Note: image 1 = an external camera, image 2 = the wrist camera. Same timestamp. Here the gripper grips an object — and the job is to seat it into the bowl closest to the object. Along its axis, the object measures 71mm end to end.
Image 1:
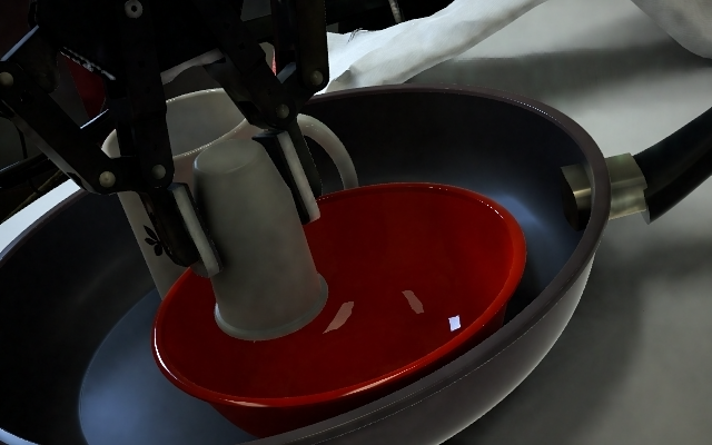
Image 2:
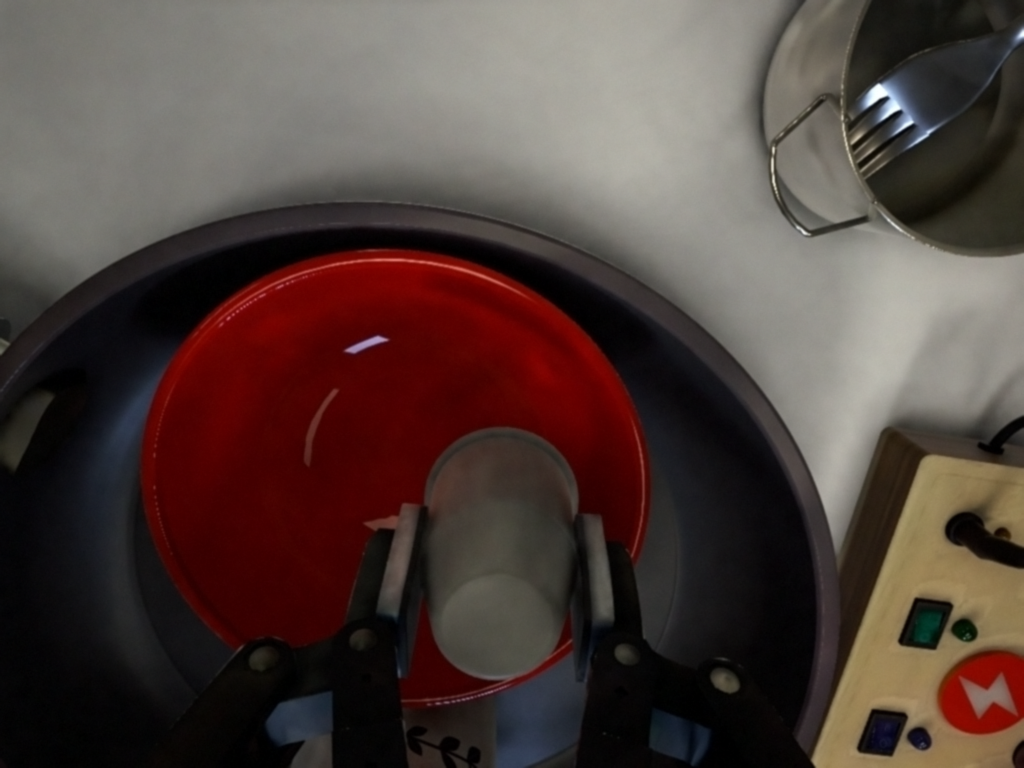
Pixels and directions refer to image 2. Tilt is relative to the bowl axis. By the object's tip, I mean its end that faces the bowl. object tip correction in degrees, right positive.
-1.6
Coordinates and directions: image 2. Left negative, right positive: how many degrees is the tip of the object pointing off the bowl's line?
1.6°
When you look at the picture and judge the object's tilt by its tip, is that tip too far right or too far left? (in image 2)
The tip is too far right.
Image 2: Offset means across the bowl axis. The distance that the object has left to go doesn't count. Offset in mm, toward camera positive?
12 mm
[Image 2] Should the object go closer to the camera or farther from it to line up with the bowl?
Farther
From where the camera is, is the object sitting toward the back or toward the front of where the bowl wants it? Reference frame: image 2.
front
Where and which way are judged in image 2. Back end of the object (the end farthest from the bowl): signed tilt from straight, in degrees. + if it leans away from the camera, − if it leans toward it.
-4.7°
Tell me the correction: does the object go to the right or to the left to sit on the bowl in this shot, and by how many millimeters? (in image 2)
To the left, 32 millimeters
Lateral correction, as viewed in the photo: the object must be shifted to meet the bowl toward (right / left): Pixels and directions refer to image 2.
Left
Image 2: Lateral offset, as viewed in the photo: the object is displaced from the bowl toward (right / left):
Right
